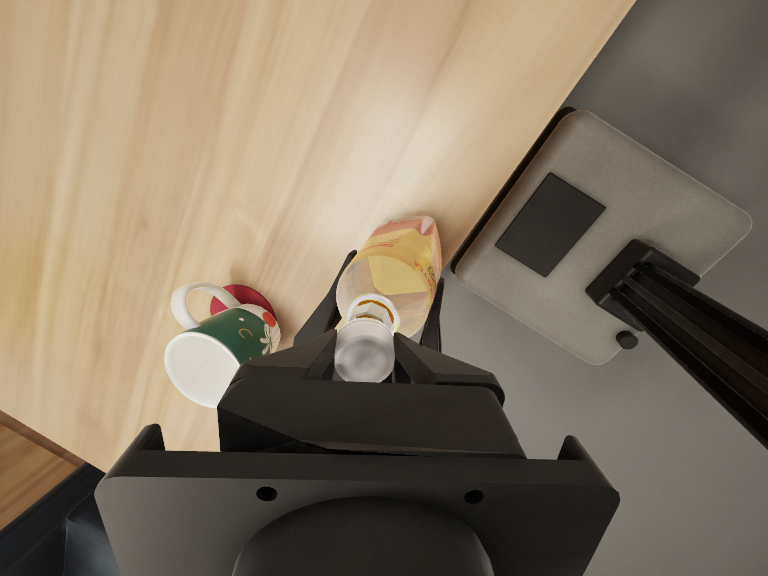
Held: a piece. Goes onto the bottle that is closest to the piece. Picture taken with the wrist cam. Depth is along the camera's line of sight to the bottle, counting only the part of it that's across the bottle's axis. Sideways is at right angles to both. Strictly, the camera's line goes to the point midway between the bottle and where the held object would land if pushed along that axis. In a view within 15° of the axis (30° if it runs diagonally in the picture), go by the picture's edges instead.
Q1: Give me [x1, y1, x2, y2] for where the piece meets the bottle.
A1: [310, 300, 420, 410]
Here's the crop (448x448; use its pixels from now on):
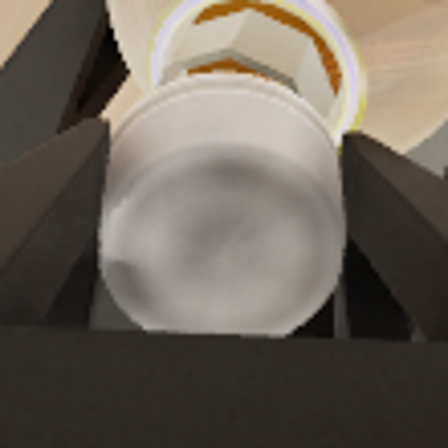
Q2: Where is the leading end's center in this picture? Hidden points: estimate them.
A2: (221, 180)
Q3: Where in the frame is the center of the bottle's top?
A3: (229, 129)
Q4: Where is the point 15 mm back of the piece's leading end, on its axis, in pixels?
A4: (222, 247)
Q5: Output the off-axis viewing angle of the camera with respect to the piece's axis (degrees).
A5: 30 deg
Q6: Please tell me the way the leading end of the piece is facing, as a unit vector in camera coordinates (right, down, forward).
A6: [-0.06, -0.36, 0.93]
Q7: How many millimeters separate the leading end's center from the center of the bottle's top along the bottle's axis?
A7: 12.2 mm
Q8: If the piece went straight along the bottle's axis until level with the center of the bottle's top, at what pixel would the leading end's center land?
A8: (244, 133)
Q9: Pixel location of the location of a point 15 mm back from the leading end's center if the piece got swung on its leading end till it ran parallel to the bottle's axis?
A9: (189, 247)
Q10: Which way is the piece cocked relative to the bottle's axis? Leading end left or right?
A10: Left
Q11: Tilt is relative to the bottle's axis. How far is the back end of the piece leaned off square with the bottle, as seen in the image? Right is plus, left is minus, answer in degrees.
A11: 13°
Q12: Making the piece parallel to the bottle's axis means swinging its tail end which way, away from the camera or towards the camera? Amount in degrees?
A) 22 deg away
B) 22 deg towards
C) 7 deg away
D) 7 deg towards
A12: C
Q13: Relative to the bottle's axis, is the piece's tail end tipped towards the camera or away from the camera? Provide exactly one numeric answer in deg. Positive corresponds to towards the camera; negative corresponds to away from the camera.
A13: 7
